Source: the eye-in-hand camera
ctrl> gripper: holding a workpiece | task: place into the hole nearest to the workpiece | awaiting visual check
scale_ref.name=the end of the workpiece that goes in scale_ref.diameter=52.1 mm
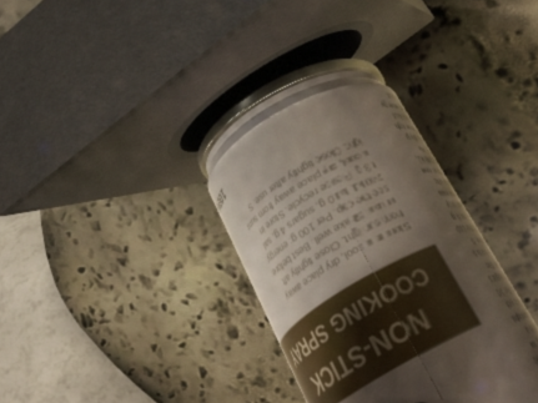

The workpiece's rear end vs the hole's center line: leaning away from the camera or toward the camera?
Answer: Toward
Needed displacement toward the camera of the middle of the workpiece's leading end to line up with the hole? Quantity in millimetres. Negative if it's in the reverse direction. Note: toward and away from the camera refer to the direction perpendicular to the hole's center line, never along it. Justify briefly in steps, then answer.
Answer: Leading end at (291, 121), hole at (273, 93)
Gap along the axis ≈ 7.7 mm
Pushed straight in, it lands at (275, 96)
Its miss has a component of 3.6 px away from the camera
Scale that way ≈ 0.94 px/mm
Offset = 3.6 / 0.94 = 3.8 mm
Answer: +3.8
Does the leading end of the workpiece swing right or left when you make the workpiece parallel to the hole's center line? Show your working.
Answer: Leading end at (291, 121)
50 mm back along its center line: (385, 298)
If it were straight, that would be at (401, 293)
The difference has a component of 15.6 px left
At about 4.28 px/mm, that's 15.6 / 4.28 = 3.6 mm
Its rear end leans asin(3.6 / 50) = 4° that way, so its leading end points right
Answer: Left
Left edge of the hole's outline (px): (183, 150)
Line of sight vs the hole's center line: 76°
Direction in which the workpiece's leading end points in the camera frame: [-0.44, -0.80, 0.41]
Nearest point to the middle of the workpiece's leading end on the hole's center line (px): (289, 118)
